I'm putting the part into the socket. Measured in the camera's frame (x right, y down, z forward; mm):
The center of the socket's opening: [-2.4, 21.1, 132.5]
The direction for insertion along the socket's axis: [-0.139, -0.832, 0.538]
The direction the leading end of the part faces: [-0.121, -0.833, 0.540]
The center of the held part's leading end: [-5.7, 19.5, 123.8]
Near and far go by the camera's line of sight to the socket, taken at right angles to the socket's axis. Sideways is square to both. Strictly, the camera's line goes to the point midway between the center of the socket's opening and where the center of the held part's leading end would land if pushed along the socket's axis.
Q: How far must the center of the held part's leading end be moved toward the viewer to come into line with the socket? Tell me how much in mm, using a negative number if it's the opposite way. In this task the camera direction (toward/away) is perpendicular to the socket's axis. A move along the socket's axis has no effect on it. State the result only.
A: -8.3

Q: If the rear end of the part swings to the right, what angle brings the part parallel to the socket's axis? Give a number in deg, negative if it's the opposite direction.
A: 1

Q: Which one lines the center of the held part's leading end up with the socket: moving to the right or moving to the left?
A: right
